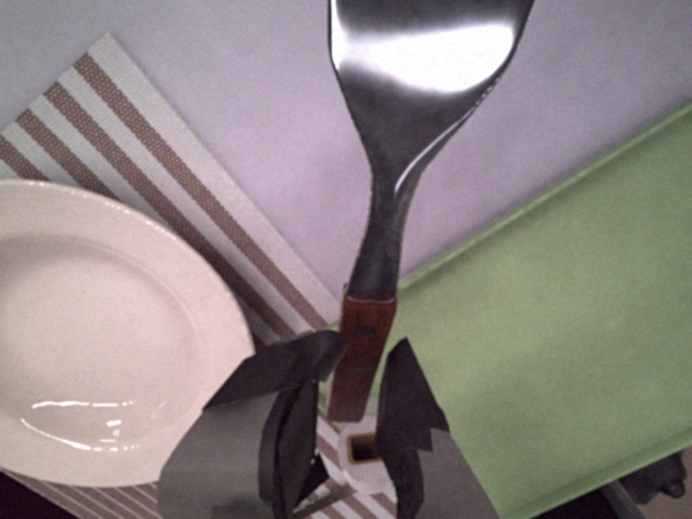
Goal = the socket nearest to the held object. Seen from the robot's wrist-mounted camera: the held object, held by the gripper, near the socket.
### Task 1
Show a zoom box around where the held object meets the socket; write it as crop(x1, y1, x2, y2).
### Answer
crop(290, 360, 440, 510)
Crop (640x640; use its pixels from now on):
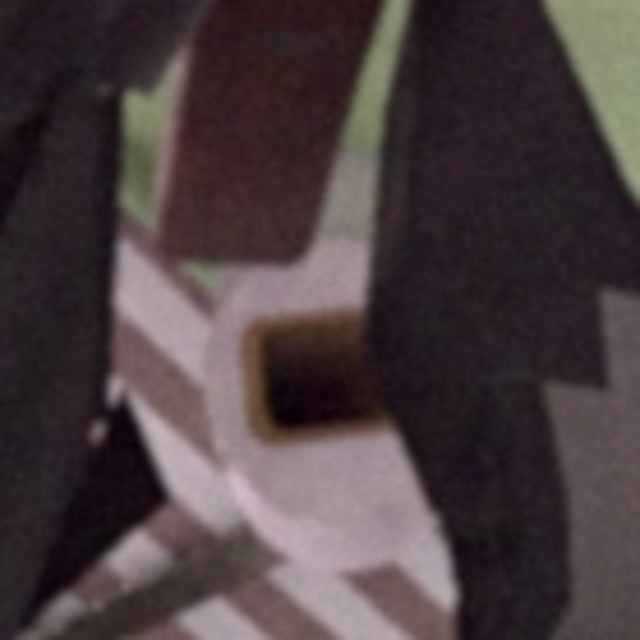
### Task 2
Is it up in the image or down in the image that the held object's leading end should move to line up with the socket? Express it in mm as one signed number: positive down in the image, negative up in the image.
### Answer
-3
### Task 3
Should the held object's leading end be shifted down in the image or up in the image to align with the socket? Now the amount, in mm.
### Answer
Up, 3 mm
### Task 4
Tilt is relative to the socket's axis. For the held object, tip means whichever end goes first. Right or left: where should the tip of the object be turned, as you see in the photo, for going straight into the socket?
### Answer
right
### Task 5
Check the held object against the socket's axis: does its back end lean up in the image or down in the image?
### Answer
Down
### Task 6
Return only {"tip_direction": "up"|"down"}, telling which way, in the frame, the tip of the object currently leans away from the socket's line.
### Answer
{"tip_direction": "up"}
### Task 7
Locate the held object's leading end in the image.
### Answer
(231, 227)
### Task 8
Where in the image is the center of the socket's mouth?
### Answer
(336, 372)
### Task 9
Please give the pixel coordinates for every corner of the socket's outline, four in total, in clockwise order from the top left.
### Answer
(256, 329), (403, 312), (419, 416), (266, 435)
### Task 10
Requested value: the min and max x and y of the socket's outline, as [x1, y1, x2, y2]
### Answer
[256, 312, 419, 435]
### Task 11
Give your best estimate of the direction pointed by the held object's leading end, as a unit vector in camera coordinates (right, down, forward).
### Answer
[-0.07, 0.61, 0.79]
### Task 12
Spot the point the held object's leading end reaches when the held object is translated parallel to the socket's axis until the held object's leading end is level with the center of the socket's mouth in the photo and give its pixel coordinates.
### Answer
(265, 395)
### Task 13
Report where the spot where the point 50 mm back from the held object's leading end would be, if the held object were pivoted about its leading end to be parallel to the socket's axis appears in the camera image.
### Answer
(188, 14)
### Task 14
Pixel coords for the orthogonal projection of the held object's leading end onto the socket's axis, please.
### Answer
(323, 198)
